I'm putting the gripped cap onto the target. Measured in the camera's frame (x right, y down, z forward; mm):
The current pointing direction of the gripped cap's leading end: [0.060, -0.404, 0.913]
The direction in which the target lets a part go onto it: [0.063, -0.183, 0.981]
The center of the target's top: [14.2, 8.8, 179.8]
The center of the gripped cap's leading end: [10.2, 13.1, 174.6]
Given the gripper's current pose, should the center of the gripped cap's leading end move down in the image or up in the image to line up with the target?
up

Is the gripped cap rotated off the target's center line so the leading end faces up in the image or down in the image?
up

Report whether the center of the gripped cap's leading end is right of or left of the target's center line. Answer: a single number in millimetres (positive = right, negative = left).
-3.6
